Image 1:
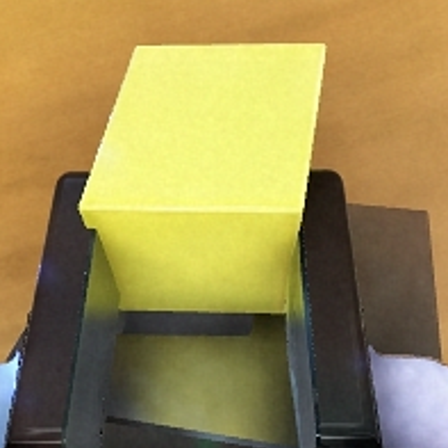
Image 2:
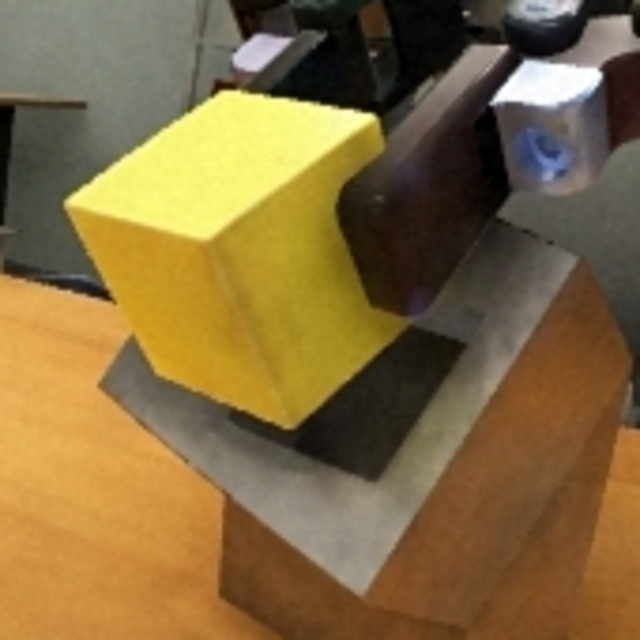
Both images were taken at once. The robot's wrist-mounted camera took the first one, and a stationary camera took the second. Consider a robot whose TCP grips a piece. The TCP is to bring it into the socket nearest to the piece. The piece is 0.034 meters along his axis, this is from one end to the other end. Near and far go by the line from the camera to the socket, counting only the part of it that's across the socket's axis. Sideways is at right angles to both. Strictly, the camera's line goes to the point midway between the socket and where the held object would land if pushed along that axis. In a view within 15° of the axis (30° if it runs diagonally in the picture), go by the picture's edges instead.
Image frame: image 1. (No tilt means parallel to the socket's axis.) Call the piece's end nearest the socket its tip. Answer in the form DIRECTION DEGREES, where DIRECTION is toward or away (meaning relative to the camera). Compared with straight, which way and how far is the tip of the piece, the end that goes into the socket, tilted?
away 23
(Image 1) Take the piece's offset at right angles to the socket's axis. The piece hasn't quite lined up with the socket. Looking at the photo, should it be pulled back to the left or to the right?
It should be pulled back to the left.
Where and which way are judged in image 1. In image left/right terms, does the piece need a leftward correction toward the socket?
Yes
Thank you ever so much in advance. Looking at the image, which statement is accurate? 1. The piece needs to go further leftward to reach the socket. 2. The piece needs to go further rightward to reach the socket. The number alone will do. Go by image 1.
1
